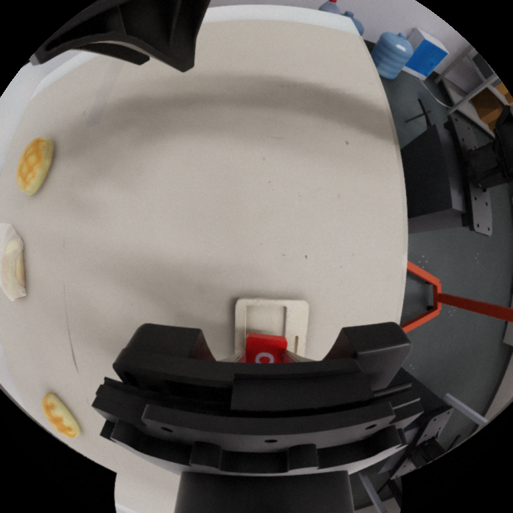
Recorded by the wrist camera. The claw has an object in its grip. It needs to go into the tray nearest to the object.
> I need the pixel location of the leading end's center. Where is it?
[264, 351]
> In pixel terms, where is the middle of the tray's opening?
[264, 343]
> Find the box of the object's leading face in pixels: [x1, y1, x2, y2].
[243, 332, 286, 369]
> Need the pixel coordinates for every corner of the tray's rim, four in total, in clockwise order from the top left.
[245, 304], [287, 306], [281, 376], [244, 375]
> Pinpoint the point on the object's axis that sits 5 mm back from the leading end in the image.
[264, 354]
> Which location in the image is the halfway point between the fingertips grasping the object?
[263, 354]
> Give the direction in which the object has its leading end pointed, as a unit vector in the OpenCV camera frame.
[0.03, -0.01, 1.00]
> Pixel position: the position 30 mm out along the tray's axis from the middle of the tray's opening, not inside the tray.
[265, 360]
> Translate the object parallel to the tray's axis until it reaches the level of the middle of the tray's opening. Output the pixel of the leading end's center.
[264, 346]
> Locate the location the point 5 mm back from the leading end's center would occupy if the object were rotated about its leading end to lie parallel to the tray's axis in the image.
[264, 354]
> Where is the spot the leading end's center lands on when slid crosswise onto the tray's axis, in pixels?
[265, 349]
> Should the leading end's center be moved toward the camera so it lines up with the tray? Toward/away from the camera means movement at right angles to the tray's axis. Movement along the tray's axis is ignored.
Yes
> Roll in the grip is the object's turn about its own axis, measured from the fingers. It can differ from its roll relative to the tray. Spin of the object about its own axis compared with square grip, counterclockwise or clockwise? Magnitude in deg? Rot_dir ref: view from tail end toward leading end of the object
Clockwise, 6.9°
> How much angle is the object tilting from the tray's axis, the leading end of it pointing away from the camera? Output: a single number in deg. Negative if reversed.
-0.2
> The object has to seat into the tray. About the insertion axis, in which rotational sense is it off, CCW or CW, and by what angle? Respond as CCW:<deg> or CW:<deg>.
CW:5.1
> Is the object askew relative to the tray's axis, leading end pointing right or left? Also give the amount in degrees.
Right, 0.3°
